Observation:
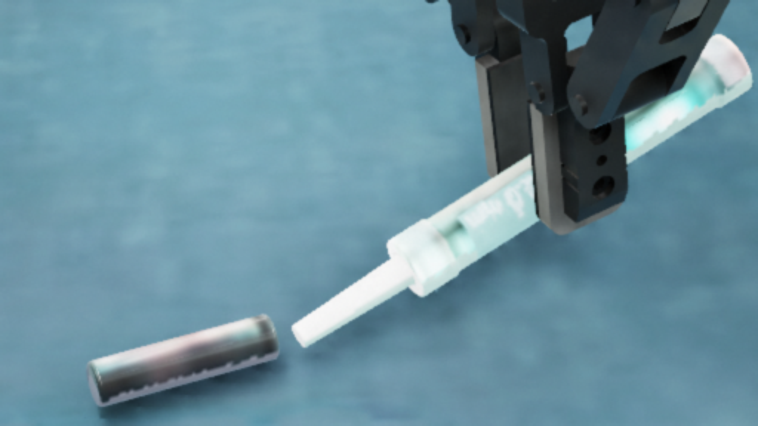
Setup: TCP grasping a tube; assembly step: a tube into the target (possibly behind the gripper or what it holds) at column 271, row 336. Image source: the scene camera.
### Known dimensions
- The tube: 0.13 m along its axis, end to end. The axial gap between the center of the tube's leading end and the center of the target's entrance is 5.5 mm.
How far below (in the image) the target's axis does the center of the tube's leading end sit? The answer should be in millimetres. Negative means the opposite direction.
1.9

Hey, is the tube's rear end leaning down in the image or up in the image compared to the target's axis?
up

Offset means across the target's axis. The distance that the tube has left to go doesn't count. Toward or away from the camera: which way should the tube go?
Away from the camera

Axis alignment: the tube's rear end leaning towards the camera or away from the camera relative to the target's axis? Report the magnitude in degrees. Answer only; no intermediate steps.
5° towards

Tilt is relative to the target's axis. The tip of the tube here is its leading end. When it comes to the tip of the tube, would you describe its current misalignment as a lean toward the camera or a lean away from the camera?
Away
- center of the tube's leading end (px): x=298, y=336
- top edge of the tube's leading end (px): x=291, y=326
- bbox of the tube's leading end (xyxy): [291, 326, 305, 347]
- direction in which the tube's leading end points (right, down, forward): [-0.82, 0.51, -0.24]
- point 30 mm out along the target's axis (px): x=387, y=304
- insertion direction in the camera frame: [-0.92, 0.24, -0.32]
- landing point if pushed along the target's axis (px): x=276, y=342
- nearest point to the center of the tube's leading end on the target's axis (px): x=293, y=330
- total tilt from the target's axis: 17°
